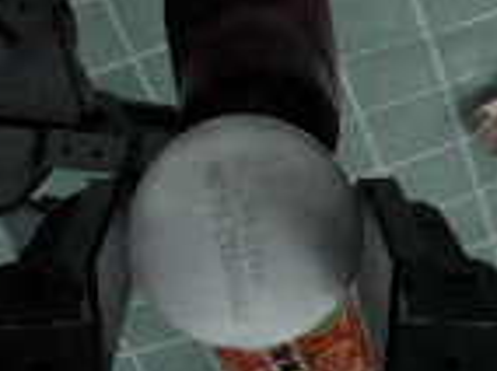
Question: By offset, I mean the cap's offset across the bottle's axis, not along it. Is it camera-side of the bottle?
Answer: No.
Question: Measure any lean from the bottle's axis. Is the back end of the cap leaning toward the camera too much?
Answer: Yes
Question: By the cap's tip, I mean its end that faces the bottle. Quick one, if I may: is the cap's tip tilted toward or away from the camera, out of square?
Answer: Away
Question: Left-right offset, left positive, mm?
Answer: 3.4 mm
